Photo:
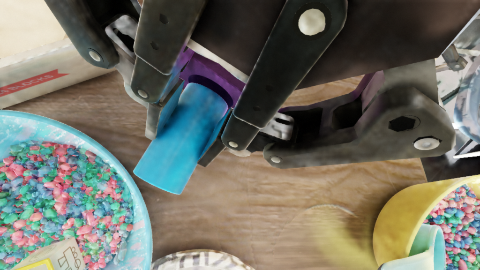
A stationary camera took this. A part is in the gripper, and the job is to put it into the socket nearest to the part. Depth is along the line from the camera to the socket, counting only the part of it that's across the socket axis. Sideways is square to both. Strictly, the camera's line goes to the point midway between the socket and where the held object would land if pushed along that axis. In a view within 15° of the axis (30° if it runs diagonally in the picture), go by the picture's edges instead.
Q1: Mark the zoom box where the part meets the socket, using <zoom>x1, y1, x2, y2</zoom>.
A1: <zoom>110, 50, 280, 220</zoom>
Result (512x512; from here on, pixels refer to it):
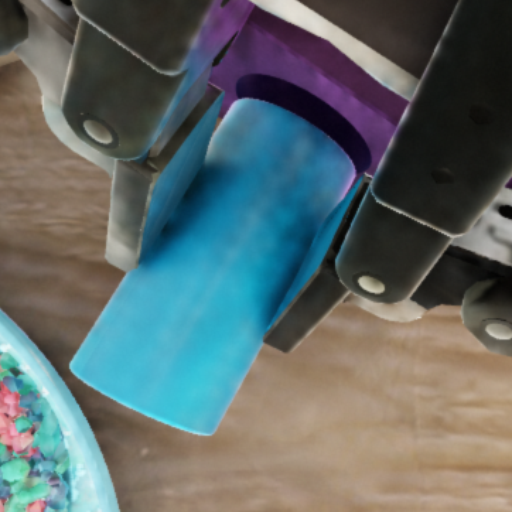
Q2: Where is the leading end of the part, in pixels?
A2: [295, 141]
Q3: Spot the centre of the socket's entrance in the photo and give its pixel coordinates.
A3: [303, 127]
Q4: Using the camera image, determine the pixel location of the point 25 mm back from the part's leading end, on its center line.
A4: [235, 242]
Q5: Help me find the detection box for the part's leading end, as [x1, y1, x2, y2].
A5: [233, 96, 356, 180]
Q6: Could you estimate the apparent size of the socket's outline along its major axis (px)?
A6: 157 px
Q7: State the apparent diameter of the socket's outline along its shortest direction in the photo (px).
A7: 60 px
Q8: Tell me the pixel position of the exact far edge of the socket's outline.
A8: [289, 150]
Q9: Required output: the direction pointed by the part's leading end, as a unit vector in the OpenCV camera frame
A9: [0.44, -0.86, 0.24]
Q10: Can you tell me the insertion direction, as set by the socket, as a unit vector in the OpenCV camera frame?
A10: [0.45, -0.85, 0.29]
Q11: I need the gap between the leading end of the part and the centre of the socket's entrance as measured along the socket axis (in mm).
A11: 2.4 mm
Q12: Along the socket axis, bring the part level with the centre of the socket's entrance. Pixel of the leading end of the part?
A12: [300, 132]
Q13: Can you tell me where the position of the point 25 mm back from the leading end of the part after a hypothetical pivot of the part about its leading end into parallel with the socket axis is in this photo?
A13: [234, 240]
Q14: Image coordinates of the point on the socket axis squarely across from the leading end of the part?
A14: [298, 136]
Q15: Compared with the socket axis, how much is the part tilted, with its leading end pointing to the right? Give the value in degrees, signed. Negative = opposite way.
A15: -1.2
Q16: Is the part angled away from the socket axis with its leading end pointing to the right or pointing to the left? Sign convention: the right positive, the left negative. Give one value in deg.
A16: -1.2
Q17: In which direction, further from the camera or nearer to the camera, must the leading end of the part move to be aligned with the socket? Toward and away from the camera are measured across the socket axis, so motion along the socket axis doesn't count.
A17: nearer
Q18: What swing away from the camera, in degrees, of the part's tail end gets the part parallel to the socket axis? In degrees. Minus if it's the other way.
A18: -2.6
